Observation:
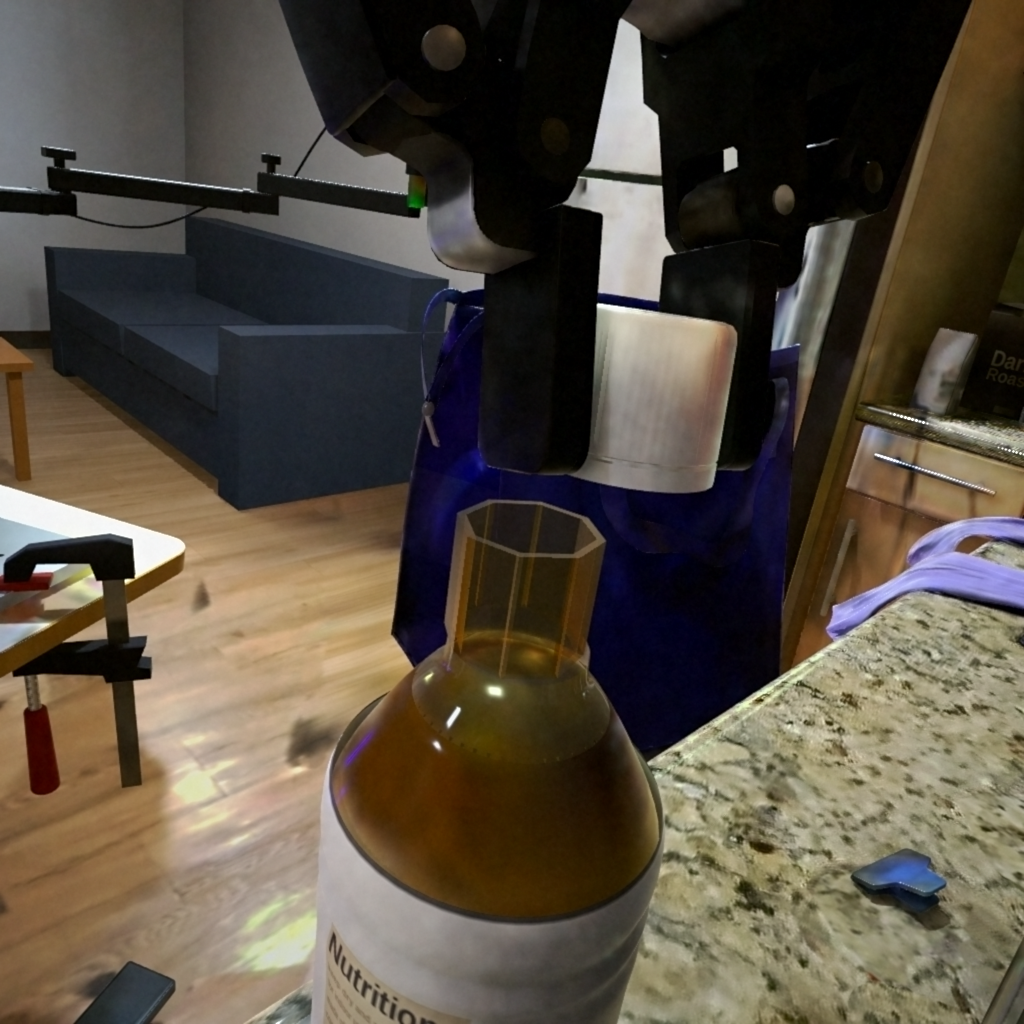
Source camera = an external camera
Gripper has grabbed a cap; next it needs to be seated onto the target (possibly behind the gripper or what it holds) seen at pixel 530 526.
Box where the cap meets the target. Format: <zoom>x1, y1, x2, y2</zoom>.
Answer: <zoom>420, 190, 870, 640</zoom>
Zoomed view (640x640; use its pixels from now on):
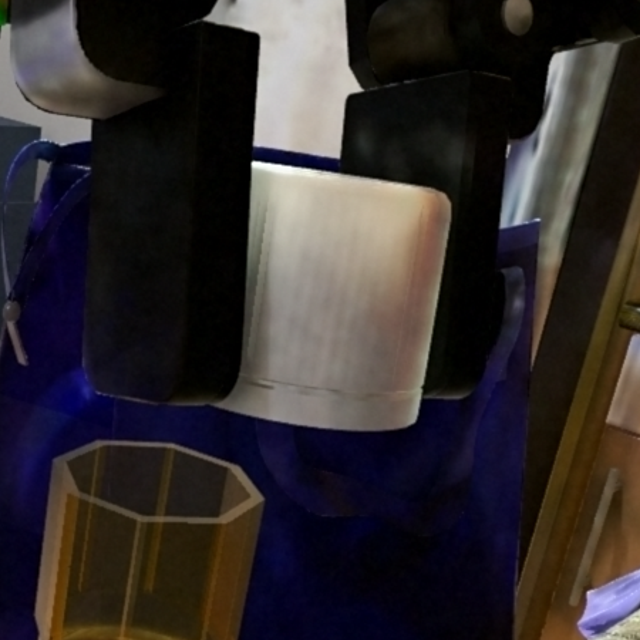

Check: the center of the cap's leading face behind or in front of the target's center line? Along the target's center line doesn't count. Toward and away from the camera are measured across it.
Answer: behind

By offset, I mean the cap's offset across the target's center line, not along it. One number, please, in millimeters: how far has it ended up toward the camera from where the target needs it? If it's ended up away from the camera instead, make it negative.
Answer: -3.7 mm

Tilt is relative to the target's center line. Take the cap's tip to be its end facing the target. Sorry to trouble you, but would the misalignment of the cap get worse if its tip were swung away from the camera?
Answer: No

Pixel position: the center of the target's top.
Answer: (157, 478)

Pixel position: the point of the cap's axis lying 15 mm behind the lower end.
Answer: (308, 264)

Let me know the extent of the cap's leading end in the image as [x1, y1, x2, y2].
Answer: [156, 361, 416, 430]

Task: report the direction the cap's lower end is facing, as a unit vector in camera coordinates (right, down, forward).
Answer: [-0.14, 0.95, 0.28]

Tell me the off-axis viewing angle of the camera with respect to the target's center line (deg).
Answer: 67.8°

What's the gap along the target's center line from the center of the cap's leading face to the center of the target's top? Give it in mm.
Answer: 11.9 mm

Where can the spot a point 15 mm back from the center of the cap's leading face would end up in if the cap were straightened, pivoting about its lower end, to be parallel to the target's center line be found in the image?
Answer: (309, 266)

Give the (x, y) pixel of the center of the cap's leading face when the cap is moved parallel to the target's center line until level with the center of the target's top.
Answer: (267, 486)

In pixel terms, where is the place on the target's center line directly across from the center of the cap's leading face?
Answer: (172, 383)
